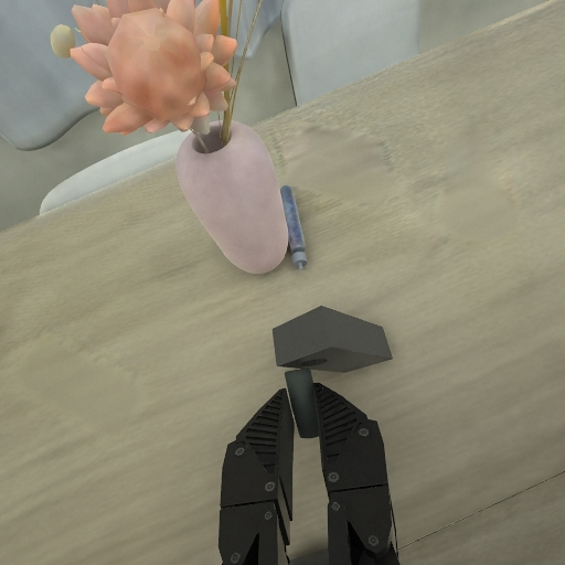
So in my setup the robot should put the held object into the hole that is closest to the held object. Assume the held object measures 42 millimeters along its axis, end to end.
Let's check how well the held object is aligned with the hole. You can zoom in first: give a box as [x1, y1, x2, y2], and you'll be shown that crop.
[240, 340, 360, 460]
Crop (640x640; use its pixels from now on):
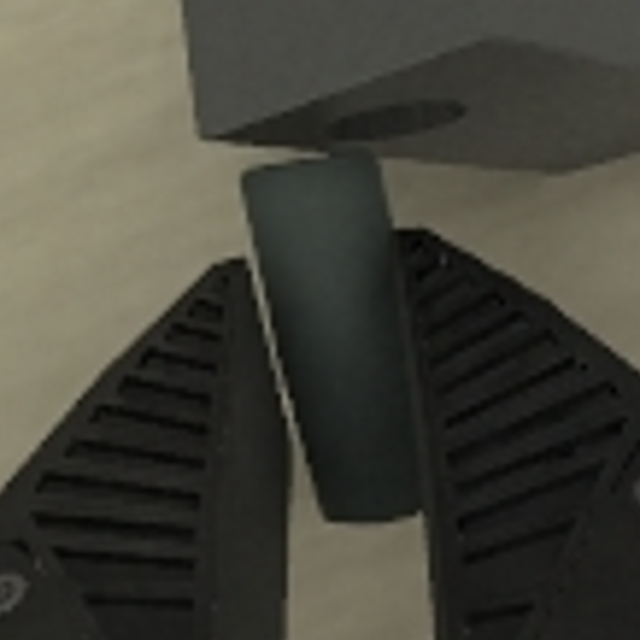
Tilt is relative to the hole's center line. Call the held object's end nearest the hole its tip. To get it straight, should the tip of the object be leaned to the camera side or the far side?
Lean it 11° to the far side.
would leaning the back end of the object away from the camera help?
no
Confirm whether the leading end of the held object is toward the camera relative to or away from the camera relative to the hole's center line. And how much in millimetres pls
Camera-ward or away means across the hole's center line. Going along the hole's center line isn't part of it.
Hard to tell from this view: somewhere between 14 mm toward and 1 mm away. I'd look again from closer, or from another side.
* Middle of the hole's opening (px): (394, 121)
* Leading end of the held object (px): (306, 158)
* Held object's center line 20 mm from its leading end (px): (335, 323)
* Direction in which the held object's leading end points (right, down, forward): [-0.17, -0.94, 0.30]
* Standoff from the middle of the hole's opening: 3 mm
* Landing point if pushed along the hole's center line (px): (302, 133)
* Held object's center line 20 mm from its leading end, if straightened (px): (332, 323)
